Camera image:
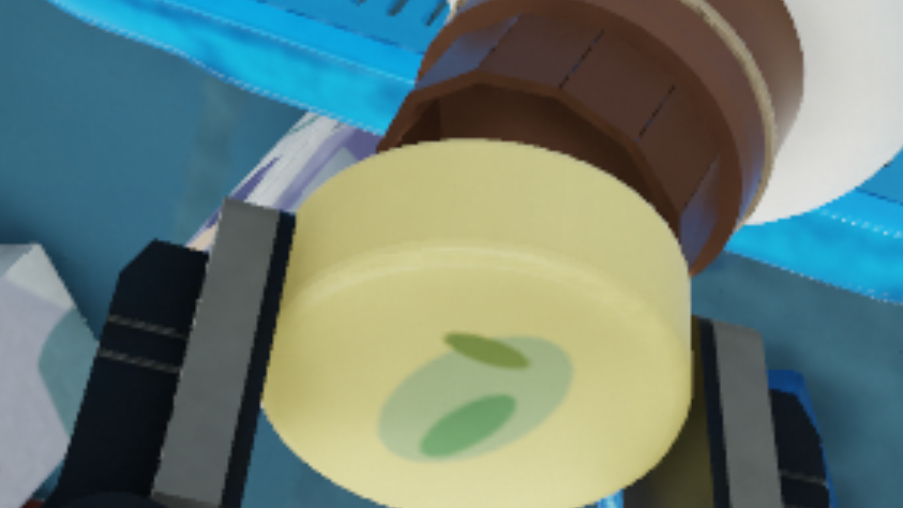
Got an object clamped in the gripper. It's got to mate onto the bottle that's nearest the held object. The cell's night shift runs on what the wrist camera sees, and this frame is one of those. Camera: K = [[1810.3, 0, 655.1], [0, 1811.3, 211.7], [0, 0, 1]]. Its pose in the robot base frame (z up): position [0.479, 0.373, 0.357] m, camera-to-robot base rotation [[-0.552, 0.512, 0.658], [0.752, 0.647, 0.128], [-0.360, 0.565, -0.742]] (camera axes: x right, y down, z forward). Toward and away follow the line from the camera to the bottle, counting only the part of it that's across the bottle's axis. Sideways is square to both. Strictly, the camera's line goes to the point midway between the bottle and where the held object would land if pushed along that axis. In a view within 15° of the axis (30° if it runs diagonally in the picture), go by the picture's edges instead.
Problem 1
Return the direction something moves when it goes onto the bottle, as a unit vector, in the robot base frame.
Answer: [0.00, 0.00, -1.00]

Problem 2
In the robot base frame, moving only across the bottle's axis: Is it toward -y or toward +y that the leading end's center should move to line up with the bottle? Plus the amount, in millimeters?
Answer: -y, 0.4 mm

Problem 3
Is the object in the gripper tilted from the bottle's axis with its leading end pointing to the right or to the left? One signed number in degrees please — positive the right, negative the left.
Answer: -22.3

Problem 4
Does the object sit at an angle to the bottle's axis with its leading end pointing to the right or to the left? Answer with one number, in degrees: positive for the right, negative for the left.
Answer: -22.3

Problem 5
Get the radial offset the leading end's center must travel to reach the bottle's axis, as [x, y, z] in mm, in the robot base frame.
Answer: [0.2, -0.4, 0.0]

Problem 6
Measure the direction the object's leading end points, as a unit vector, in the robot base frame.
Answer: [0.09, -0.37, -0.92]

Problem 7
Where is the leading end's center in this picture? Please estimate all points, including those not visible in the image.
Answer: (484, 281)

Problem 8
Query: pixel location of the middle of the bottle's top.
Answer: (526, 216)

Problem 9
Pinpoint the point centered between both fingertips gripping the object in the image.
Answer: (468, 366)

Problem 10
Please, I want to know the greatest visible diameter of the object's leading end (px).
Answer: 413 px

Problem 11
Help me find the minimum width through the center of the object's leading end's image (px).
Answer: 275 px

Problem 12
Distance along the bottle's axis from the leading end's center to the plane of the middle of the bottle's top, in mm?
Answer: 10.9 mm

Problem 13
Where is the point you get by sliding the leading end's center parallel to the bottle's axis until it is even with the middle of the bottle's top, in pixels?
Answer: (530, 218)
